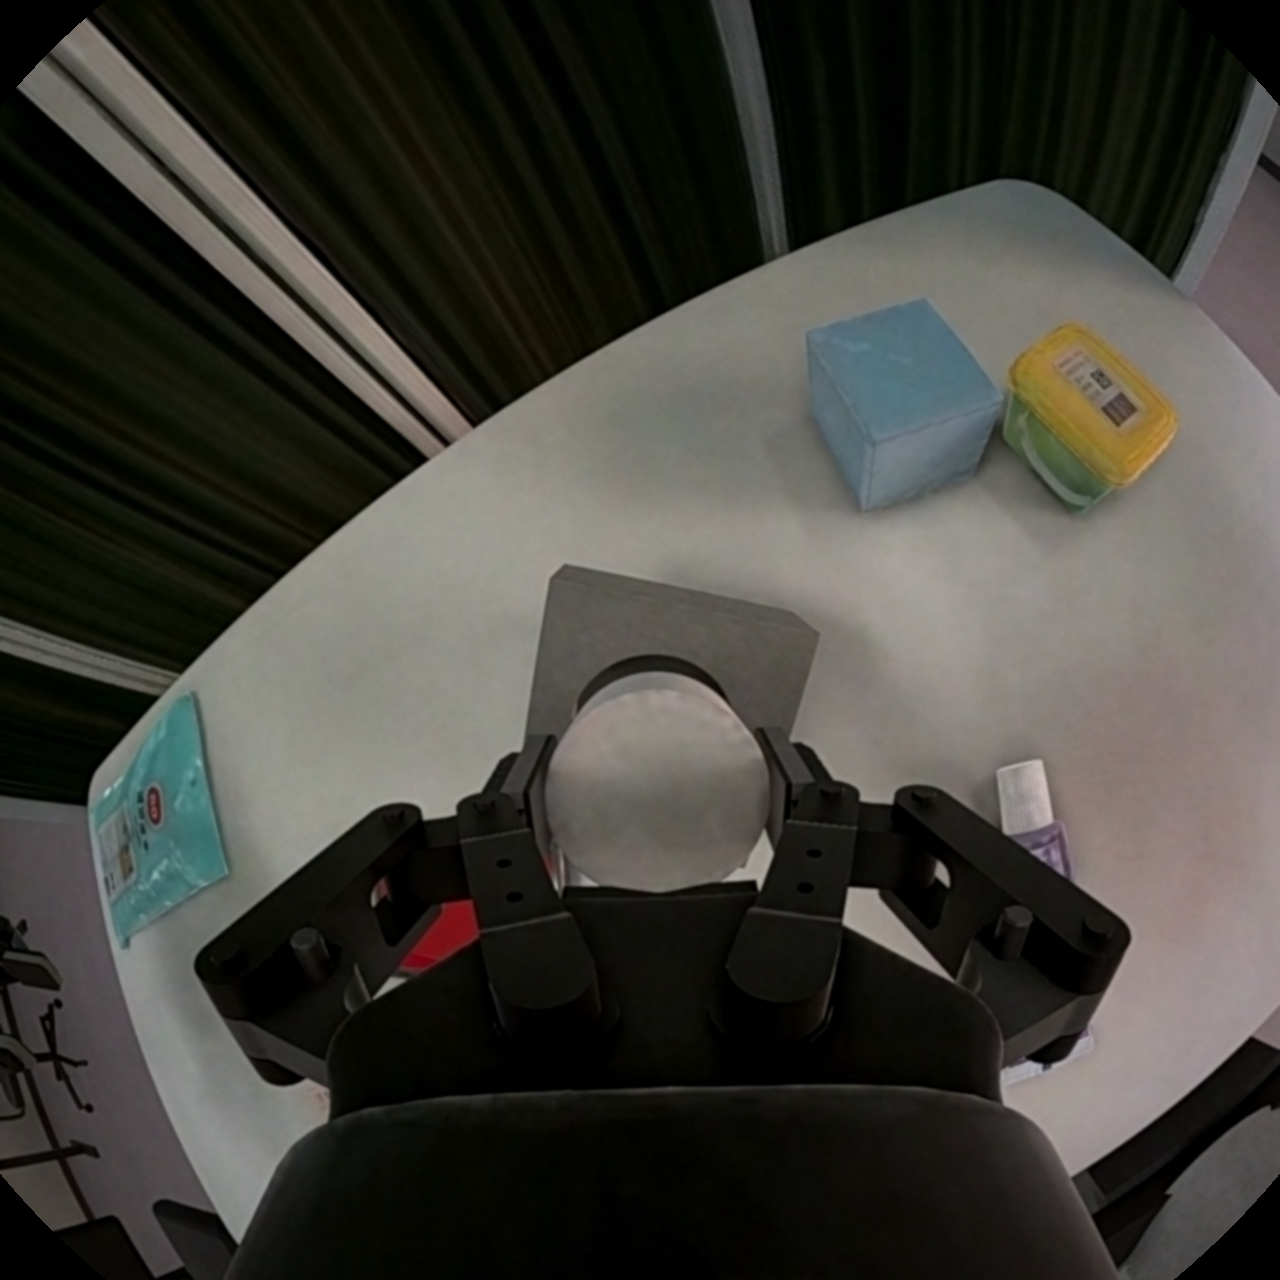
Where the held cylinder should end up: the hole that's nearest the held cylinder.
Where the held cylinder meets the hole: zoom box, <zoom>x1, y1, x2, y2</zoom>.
<zoom>440, 610, 800, 970</zoom>
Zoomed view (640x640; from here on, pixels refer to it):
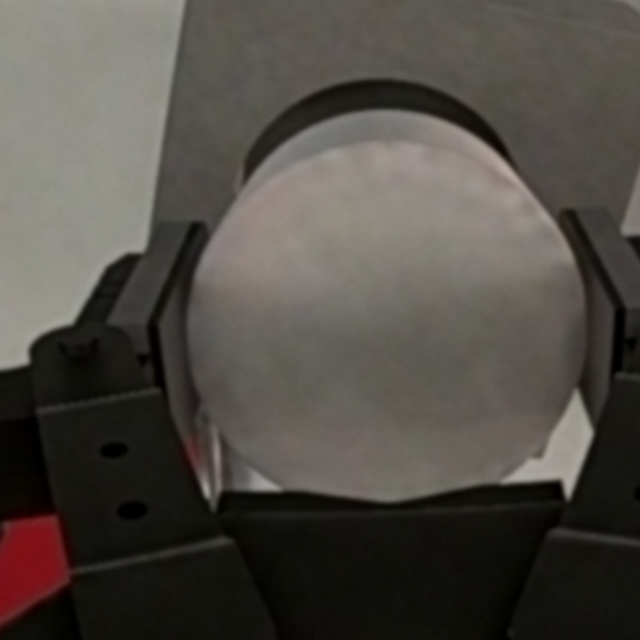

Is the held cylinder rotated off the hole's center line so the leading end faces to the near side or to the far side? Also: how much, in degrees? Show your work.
Leading end at [383, 269]
30 mm back along its center line: [386, 325]
If it were straight, that would be at [389, 363]
The difference has a component of 35.9 px to the near side
At about 6.06 px/mm, that's 35.9 / 6.06 = 5.9 mm
Its back end leans asin(5.9 / 30) = 11° that way, so its leading end points to the far side
Answer: Far side, 11°

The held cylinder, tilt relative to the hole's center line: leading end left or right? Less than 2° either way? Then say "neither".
neither

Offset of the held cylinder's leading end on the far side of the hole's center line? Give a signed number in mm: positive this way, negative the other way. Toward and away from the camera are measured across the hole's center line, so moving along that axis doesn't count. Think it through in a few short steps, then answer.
Leading end at [383, 269], hole at [378, 219]
Gap along the axis ≈ 34.3 mm
Pushed straight in, it lands at [379, 191]
Its miss has a component of 27.7 px to the near side
Scale that way ≈ 4.6 px/mm
Offset = 27.7 / 4.6 = 6.0 mm
Answer: -6.0
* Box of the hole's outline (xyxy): [232, 78, 523, 345]
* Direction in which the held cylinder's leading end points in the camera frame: [0.01, -0.06, 1.00]
